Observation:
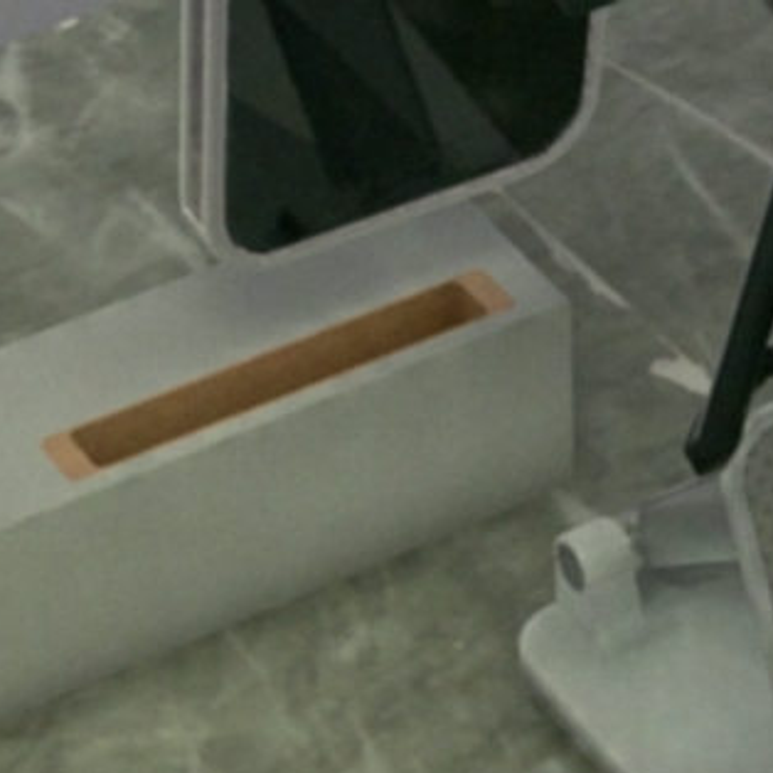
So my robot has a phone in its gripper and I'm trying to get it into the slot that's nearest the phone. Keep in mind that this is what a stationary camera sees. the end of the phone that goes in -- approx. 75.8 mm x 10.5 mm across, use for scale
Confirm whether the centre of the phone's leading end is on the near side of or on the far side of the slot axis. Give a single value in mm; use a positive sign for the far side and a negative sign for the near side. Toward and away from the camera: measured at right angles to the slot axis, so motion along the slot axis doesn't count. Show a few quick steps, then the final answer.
Lower end at (388, 206), slot at (280, 372)
Gap along the axis ≈ 28.5 mm
Pushed straight in, it lands at (395, 337)
Its miss has a component of 27.6 px to the far side
Scale that way ≈ 3.68 px/mm
Offset = 27.6 / 3.68 = 7.5 mm
So: +7.5

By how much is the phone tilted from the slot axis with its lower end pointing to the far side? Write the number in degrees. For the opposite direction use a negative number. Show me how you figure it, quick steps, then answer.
If it were straight, the phone would be seen about 53° from end-on
It's seen about 49° from end-on
Its top leans 53 - 49 = 4° to the near side, so its lower end points to the far side
So: +4

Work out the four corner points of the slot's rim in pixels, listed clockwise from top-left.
(66, 432), (456, 279), (490, 313), (97, 469)

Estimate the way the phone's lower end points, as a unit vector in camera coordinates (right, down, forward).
[-0.04, 0.69, 0.72]

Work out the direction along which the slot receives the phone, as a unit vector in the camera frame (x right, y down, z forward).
[0.04, 0.74, 0.67]

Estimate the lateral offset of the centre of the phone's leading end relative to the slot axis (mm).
21.4 mm
